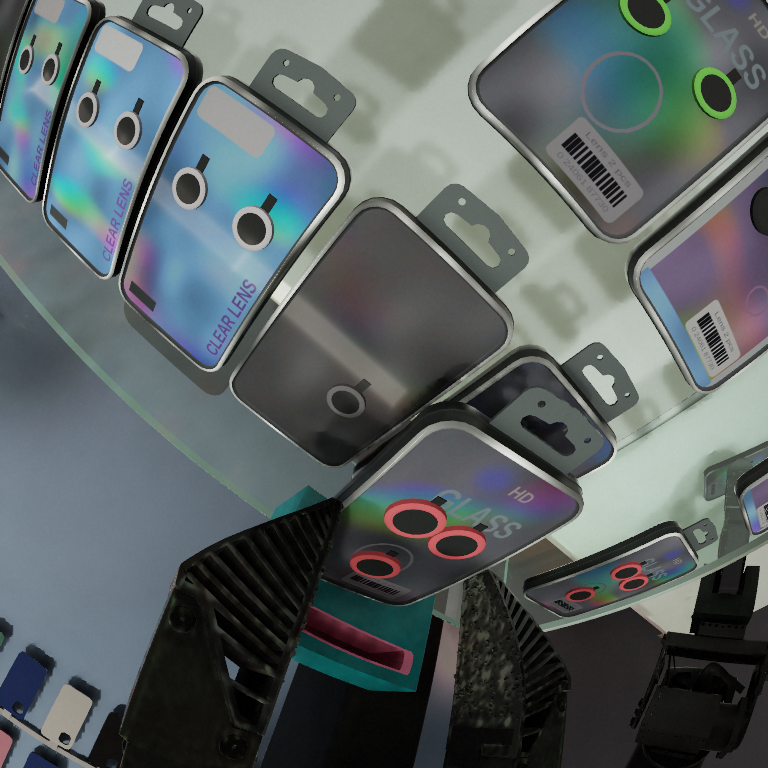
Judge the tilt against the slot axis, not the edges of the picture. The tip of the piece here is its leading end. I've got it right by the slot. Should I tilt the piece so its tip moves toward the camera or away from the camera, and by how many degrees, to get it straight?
Tip toward the camera, 3°
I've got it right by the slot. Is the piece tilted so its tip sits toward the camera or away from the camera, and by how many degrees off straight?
Tip away from the camera, 3°
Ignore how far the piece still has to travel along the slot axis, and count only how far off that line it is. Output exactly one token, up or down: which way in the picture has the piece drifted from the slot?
up
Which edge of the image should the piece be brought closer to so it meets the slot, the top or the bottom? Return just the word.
bottom
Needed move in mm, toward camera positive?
-11.6 mm
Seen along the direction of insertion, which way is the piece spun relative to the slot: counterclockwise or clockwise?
It's spun counterclockwise.
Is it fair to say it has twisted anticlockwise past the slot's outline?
Yes
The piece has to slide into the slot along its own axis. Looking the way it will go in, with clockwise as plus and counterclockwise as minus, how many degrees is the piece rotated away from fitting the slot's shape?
-5°
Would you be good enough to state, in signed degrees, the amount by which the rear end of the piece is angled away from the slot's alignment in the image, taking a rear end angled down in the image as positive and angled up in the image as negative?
-7°
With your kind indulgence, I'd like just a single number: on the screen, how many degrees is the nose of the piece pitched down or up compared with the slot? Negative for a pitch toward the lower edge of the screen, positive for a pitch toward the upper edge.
-7°
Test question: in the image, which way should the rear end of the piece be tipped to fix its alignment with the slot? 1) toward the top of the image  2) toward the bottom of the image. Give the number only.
2
